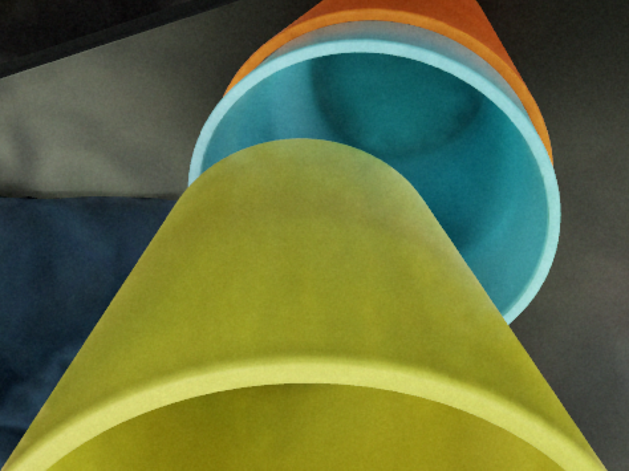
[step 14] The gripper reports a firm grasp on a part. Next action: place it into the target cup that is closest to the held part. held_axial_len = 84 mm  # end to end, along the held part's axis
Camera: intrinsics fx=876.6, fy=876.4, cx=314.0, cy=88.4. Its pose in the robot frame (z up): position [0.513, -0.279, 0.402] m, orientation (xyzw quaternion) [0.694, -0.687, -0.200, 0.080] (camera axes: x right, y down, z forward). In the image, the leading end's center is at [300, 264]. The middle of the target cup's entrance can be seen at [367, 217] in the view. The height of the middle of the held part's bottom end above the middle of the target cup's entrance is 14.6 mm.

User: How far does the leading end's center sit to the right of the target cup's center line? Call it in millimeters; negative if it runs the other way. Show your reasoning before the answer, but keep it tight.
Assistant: Leading end at [300, 264], target cup at [367, 217]
Gap along the axis ≈ 14.6 mm
Pushed straight in, it lands at [313, 225]
Its miss has a component of 49.8 px to the left
Scale that way ≈ 4.73 px/mm
Offset = 49.8 / 4.73 = 10.5 mm
Answer: -10.5
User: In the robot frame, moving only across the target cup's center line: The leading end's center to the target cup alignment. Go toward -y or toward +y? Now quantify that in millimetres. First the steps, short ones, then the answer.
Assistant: Move to the right ≈ 10.5 mm, along [-0.24, -0.97, 0.00]
Move further from the camera ≈ -5.7 mm, along [-0.97, 0.24, 0.00]
y: 10.5 × -0.97 + -5.7 × 0.24 = -11.6 mm
Answer: -y, 11.6 mm
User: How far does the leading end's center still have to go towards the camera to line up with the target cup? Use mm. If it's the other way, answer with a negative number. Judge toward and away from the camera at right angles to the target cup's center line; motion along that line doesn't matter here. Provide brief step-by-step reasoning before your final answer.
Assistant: Leading end at [300, 264], target cup at [367, 217]
Gap along the axis ≈ 14.6 mm
Pushed straight in, it lands at [313, 225]
Its miss has a component of 22.9 px further from the camera
Scale that way ≈ 4.02 px/mm
Offset = 22.9 / 4.02 = 5.7 mm
Answer: 5.7
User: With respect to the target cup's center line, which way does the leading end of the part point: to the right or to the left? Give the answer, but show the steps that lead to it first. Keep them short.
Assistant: Leading end at [300, 264]
50 mm back along its center line: [302, 444]
If it were straight, that would be at [239, 458]
The difference has a component of 57.4 px to the right
At about 6.87 px/mm, that's 57.4 / 6.87 = 8.4 mm
Its rear end leans asin(8.4 / 50) = 10° that way, so its leading end points to the left
Answer: Left
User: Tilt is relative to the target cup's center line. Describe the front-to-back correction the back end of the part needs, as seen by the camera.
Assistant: Leaning away from the camera
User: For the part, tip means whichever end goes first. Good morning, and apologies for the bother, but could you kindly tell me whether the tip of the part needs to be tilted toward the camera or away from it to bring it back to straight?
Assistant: Toward
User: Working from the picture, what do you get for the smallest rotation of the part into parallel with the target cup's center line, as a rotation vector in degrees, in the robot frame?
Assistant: [-11, -3, 0]
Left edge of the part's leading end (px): [162, 237]
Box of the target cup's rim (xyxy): [197, 53, 546, 356]
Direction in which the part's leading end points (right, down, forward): [-0.02, -0.33, 0.94]
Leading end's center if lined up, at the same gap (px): [358, 256]
